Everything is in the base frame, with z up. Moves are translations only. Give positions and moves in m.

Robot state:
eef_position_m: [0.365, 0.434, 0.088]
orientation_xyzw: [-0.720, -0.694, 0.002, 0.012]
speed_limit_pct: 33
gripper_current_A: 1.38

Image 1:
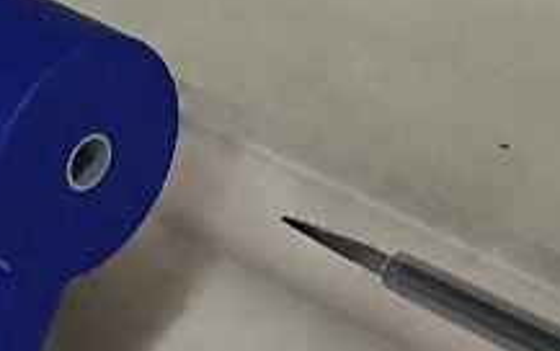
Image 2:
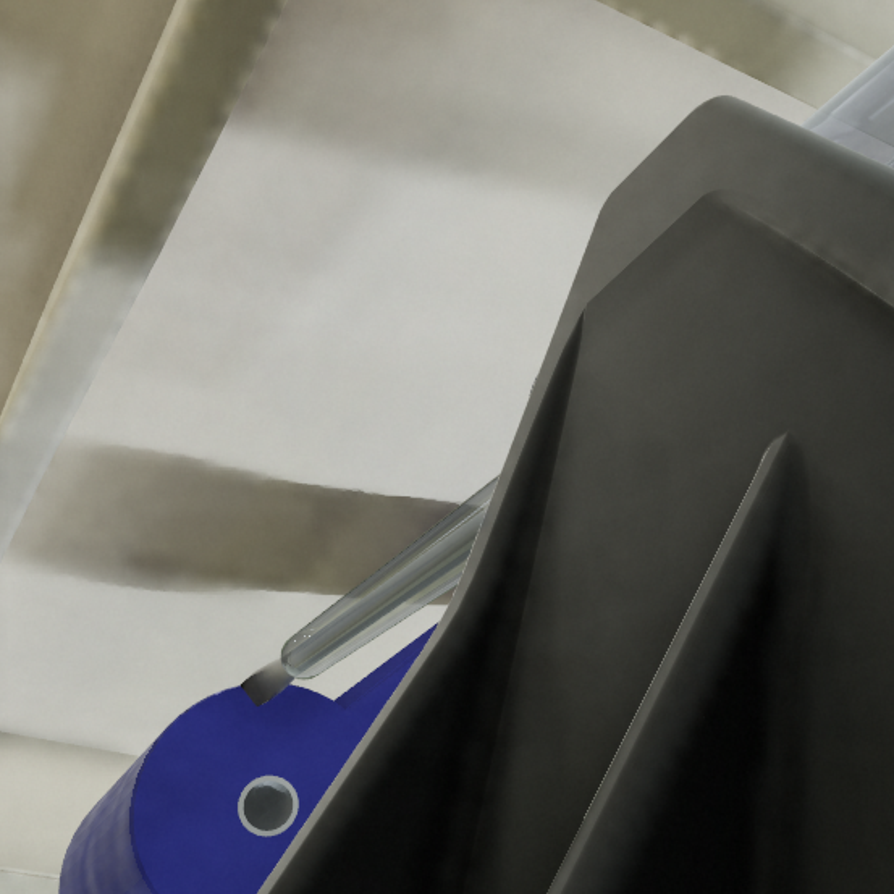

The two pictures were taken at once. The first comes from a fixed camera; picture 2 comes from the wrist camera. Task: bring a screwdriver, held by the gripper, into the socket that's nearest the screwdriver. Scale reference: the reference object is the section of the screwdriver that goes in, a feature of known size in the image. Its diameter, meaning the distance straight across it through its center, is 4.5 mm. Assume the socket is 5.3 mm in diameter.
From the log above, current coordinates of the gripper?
[0.365, 0.434, 0.088]

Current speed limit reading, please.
33%
